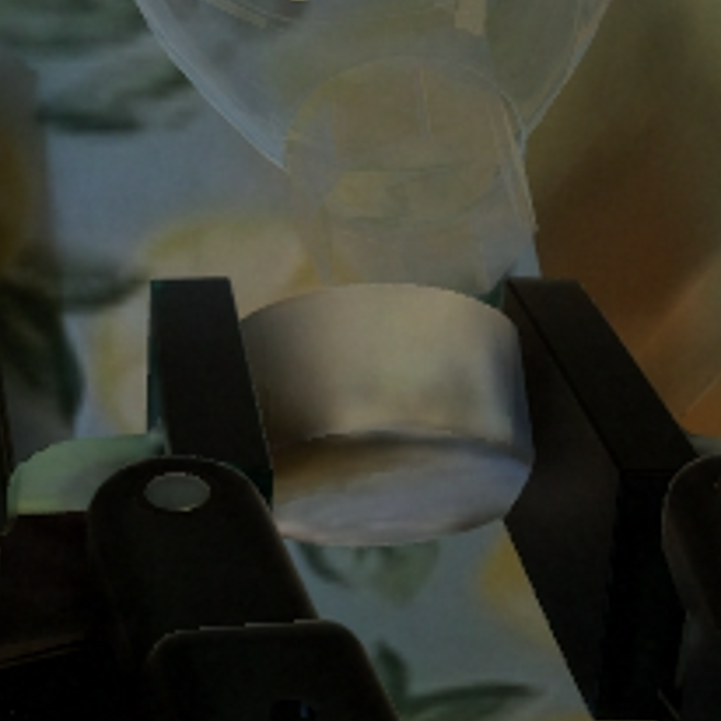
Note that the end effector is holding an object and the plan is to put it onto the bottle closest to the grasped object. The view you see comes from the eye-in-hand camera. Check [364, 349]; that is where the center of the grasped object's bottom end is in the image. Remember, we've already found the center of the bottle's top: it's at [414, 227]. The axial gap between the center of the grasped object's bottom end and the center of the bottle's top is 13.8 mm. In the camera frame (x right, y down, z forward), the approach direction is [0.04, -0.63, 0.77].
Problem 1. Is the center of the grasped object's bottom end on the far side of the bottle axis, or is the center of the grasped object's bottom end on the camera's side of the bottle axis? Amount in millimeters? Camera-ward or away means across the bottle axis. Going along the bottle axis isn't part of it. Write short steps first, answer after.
Leading end at [364, 349], bottle at [414, 227]
Gap along the axis ≈ 13.8 mm
Pushed straight on, it lands at [354, 245]
Its miss has a component of 11.7 px away from the camera
Scale that way ≈ 7.64 px/mm
Offset = 11.7 / 7.64 = 1.5 mm
Answer: 1.5 mm to the far side
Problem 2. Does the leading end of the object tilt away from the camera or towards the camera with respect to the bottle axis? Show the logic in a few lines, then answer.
If it were straight, the object would be seen about 46° from end-on
It's seen about 65° from end-on
Its rear end leans 65 - 46 = 19° away from the camera, so its leading end points towards the camera
Answer: towards
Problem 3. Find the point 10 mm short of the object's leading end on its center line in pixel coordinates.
[373, 452]
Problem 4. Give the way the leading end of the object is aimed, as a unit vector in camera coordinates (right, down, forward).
[-0.01, -0.85, 0.53]
